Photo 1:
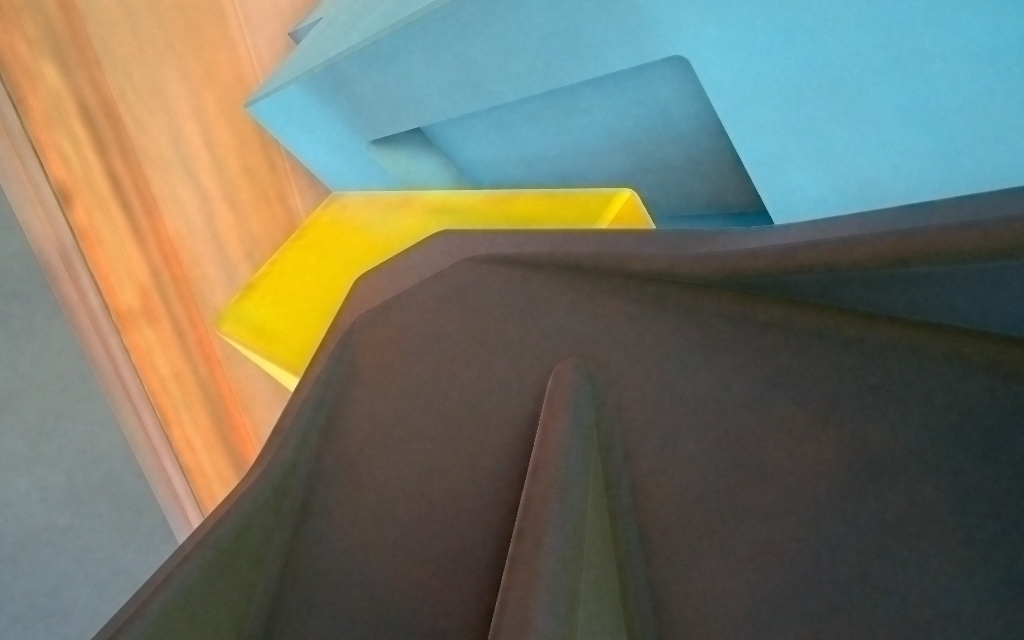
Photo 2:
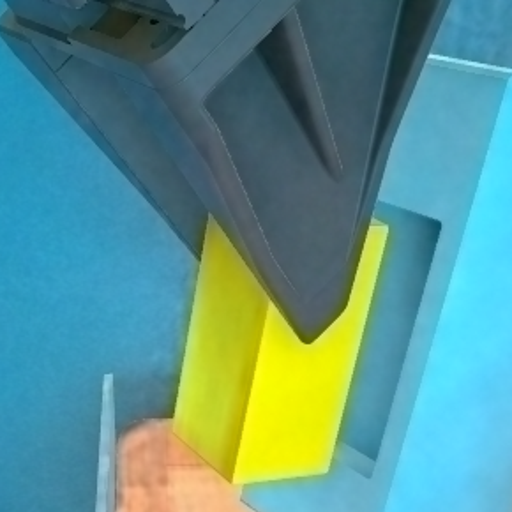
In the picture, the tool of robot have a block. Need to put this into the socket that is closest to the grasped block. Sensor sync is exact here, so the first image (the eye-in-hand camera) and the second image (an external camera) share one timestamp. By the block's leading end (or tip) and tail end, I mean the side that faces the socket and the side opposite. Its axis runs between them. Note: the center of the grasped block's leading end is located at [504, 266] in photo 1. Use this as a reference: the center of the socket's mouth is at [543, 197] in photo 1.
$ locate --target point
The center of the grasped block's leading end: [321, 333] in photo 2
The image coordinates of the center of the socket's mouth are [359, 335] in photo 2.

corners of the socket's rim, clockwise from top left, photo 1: [360, 143], [684, 51], [800, 273], [478, 265]
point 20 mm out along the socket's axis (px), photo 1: [470, 311]
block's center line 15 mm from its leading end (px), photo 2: [268, 337]
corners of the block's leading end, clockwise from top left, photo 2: [313, 189], [392, 225], [329, 474], [262, 423]
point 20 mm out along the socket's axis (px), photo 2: [295, 337]
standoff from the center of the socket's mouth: 12 mm
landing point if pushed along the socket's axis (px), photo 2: [360, 332]
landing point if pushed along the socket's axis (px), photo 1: [548, 198]

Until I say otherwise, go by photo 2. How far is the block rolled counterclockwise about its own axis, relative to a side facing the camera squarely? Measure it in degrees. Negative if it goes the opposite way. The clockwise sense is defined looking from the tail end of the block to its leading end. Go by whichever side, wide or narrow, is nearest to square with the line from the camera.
-23

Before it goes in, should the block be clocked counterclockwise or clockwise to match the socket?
counterclockwise

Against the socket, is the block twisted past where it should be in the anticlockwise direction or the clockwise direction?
clockwise

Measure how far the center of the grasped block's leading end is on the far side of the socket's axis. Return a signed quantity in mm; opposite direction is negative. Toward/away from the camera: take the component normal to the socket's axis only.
0

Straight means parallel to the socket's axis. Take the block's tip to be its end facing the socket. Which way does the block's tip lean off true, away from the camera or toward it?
Toward

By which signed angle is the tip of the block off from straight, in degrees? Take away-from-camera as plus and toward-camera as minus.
-4°

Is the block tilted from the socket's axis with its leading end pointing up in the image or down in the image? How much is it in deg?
2 deg up

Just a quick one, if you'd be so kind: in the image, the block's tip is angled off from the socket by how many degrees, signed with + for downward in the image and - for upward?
-2°

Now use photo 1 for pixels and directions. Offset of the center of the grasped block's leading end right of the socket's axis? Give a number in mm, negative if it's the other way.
1

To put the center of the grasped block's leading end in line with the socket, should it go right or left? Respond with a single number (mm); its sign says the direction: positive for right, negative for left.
-1
